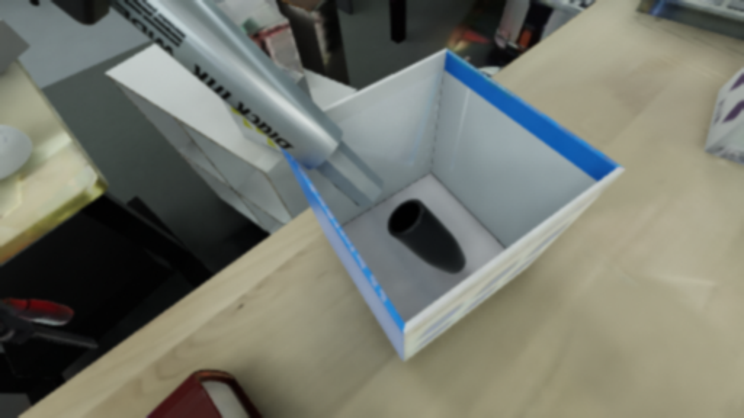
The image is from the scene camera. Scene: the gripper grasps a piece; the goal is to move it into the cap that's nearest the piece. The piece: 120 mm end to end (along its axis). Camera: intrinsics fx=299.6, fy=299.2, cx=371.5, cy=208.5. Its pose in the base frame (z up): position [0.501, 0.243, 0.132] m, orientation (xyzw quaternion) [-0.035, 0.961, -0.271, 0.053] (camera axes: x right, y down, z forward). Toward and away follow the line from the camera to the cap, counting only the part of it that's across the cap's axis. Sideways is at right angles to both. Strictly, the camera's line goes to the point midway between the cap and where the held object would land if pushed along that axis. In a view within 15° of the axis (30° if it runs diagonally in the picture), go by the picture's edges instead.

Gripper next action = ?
Move the piece 3 mm toward the top of the picture and 1 mm toward the viewer. Then slide it straight in.
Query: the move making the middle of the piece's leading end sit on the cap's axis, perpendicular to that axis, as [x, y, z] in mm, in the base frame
[-2.4, -0.9, 1.7]
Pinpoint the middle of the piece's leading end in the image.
(369, 193)
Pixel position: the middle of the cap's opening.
(404, 217)
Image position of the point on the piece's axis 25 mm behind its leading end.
(330, 157)
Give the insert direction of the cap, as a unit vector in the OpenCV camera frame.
[0.64, 0.56, 0.52]
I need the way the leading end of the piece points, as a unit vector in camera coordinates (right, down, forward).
[0.64, 0.56, 0.52]
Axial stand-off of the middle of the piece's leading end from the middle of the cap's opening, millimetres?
23 mm
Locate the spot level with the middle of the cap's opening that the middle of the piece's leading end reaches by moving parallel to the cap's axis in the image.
(399, 220)
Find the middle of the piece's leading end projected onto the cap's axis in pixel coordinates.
(374, 189)
